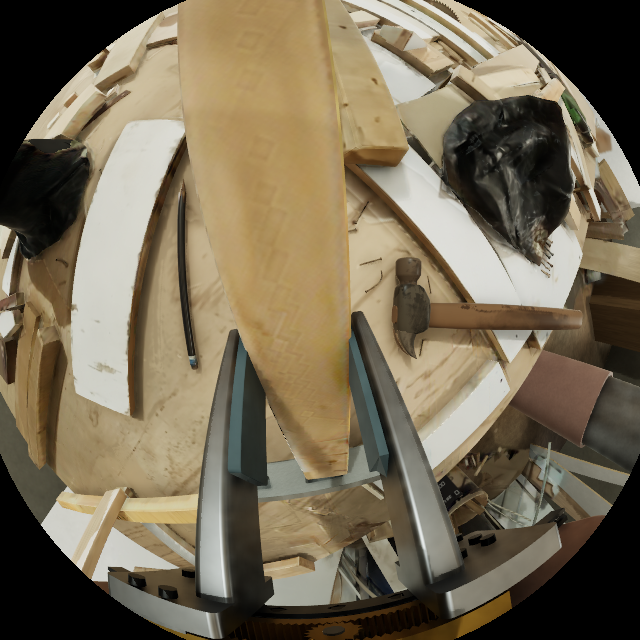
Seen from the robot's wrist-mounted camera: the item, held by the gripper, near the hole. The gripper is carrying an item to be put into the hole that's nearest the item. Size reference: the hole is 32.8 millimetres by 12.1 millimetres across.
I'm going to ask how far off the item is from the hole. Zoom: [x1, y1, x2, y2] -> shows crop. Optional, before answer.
[300, 410, 400, 510]
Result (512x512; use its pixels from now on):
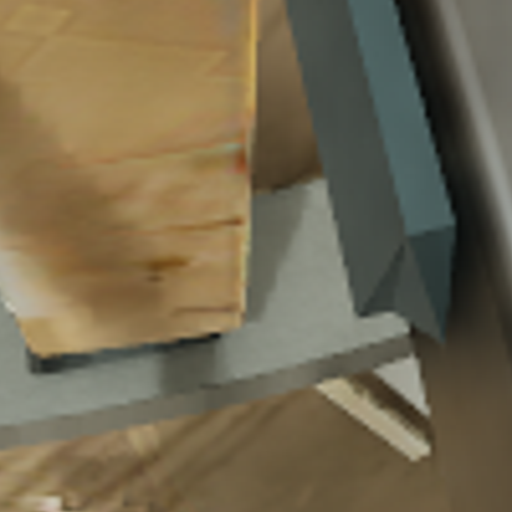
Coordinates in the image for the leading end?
[134, 311]
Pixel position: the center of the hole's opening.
[119, 326]
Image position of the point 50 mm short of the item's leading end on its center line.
[108, 205]
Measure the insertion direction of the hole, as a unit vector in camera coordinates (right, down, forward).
[0.08, 0.72, 0.69]
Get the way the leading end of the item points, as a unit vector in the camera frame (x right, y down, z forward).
[0.08, 0.78, 0.62]
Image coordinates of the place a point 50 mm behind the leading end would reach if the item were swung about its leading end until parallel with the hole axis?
[111, 239]
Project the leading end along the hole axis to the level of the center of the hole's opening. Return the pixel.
[141, 331]
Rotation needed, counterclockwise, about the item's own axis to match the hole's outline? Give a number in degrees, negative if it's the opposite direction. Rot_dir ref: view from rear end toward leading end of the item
4
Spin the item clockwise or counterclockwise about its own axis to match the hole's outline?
Counterclockwise
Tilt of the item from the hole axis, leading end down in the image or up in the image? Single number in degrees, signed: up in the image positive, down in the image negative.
-5
